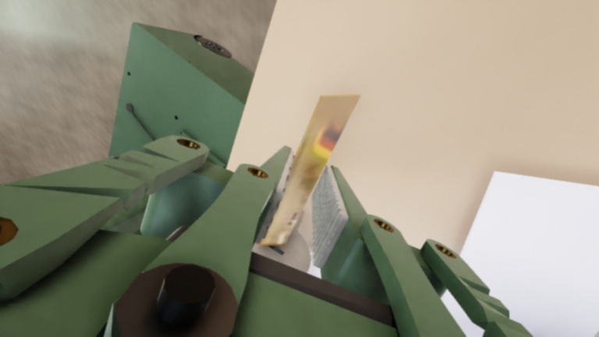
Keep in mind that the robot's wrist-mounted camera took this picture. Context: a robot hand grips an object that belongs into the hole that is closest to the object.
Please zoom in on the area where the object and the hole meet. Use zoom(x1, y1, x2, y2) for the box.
zoom(200, 160, 340, 300)
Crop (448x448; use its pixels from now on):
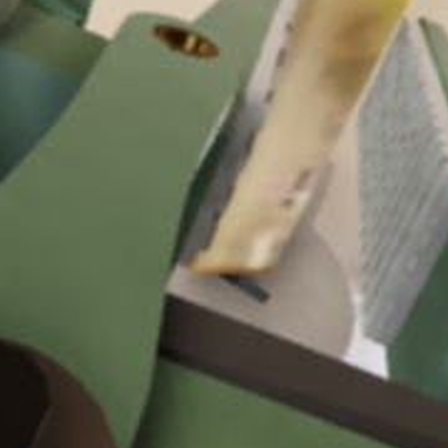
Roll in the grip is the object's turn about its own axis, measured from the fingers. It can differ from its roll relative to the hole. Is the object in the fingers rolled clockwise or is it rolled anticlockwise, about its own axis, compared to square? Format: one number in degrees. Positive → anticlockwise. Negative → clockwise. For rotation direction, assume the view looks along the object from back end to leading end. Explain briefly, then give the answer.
Across its leading end, its midline runs from (186, 269) to (267, 273)
Square in the fingers, that would run from (186, 255) to (268, 287)
So it's rolled about 26° anticlockwise
Answer: +26
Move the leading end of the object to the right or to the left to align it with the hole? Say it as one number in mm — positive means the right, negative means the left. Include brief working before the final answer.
Leading end at (227, 271), hole at (227, 274)
Gap along the axis ≈ 0.7 mm
Pushed straight in, it lands at (226, 273)
Its miss has a component of 1.3 px to the left
Scale that way ≈ 4.68 px/mm
Offset = 1.3 / 4.68 = 0.3 mm
Answer: +0.3
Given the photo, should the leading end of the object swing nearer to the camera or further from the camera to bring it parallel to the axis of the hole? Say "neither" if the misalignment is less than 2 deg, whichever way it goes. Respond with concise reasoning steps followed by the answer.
If it were straight, the object would be seen about 45° from end-on
It's seen about 51° from end-on
Its back end leans 51 - 45 = 6° further from the camera, so its leading end points nearer to the camera
Answer: Further
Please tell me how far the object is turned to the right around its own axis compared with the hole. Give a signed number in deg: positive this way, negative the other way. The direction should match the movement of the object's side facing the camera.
+41
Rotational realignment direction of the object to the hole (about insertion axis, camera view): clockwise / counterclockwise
clockwise
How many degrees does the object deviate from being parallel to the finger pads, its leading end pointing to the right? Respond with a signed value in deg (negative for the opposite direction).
0
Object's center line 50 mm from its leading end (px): (317, 77)
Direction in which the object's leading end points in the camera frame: [-0.38, 0.85, 0.36]
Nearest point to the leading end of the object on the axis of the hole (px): (228, 271)
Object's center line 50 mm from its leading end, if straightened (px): (316, 91)
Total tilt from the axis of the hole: 6 deg
